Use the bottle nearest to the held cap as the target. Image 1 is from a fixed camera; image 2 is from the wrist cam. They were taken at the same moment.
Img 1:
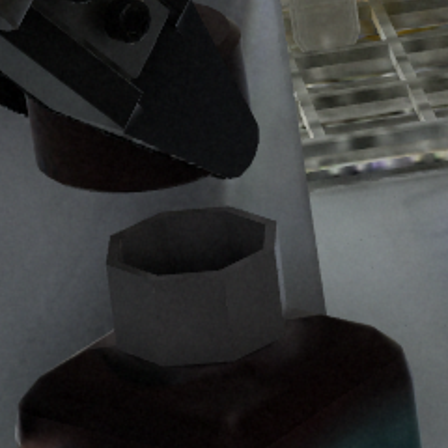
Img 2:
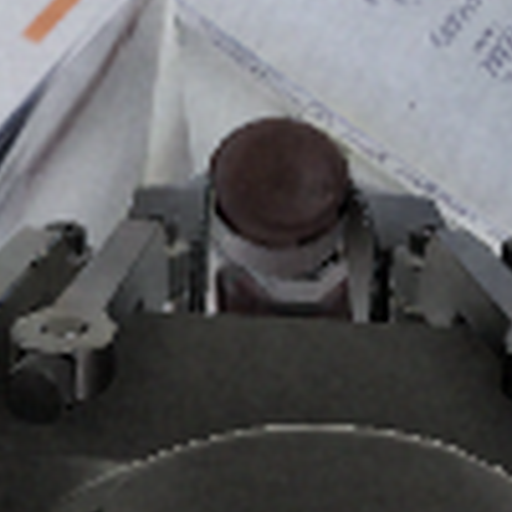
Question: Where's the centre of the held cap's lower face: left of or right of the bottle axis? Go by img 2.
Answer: Left

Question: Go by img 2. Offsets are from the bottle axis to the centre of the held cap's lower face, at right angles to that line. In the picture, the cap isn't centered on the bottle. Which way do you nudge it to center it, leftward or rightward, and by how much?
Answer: Rightward, 4.8 mm

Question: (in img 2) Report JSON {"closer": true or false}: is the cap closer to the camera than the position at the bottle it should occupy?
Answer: {"closer": true}

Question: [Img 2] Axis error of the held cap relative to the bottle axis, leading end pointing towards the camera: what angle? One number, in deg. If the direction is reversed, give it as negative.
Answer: 0

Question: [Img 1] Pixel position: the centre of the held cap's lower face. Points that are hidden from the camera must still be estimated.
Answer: (145, 150)

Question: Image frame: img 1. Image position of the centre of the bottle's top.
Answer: (192, 242)

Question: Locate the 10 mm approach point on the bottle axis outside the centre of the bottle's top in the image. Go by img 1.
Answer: (183, 169)

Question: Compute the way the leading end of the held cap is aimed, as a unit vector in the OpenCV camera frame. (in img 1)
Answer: [0.12, 0.92, 0.38]

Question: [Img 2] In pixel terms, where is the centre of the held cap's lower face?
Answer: (278, 211)

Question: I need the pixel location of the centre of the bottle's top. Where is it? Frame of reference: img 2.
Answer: (300, 231)

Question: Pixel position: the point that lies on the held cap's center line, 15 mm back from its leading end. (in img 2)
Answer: (281, 177)

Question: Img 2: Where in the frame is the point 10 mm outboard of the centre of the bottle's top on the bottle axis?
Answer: (302, 210)

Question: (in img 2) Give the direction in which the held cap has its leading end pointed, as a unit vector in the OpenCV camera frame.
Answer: [-0.02, 0.57, 0.82]

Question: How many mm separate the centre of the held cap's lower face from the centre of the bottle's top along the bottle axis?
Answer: 11.9 mm

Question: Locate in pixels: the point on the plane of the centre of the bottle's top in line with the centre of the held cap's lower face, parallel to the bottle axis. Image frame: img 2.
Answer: (276, 236)

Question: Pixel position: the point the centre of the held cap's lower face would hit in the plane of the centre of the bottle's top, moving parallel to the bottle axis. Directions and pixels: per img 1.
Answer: (157, 238)

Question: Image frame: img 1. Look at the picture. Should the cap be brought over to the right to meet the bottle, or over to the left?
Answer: right

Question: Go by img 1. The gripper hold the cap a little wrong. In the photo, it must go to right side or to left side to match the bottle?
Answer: Right side
